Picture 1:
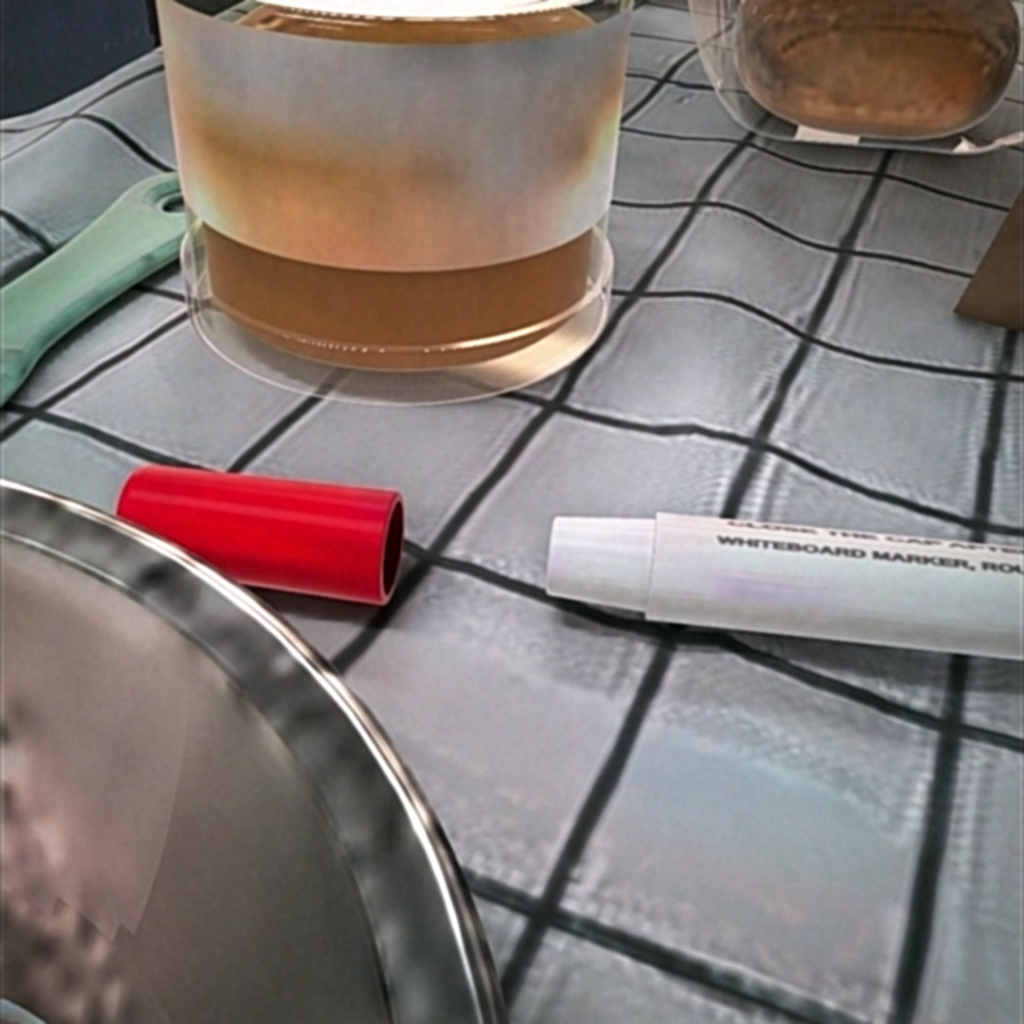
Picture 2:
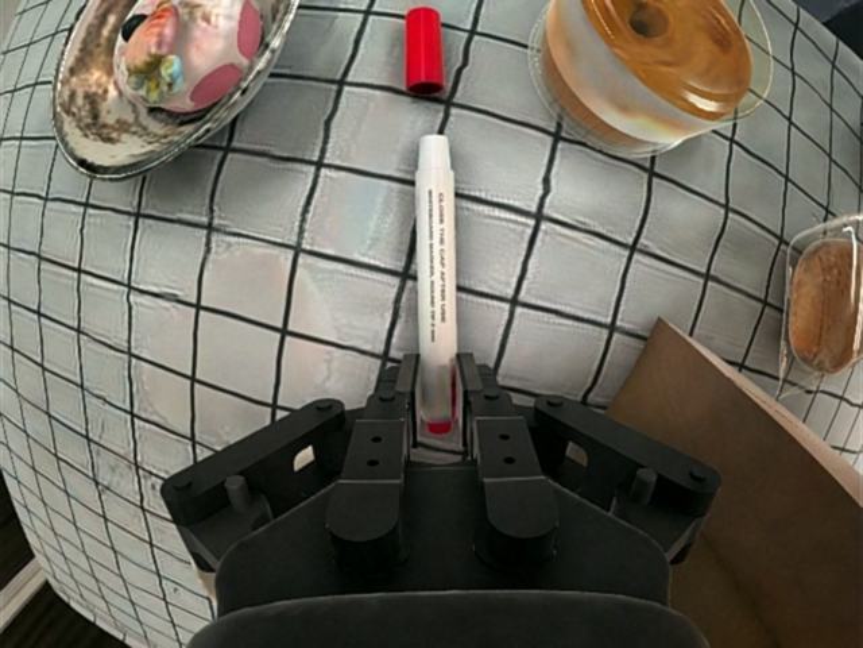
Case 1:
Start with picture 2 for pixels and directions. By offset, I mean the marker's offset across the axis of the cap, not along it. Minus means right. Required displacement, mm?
3 mm

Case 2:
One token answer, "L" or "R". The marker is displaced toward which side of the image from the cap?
R

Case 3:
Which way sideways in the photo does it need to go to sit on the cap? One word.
left

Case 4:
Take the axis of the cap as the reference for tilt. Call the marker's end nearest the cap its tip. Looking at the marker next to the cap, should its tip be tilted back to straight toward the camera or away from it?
Its tip should be tilted back toward the camera.

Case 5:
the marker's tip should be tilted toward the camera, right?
yes

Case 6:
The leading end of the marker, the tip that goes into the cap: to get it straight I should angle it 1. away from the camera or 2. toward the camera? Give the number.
2
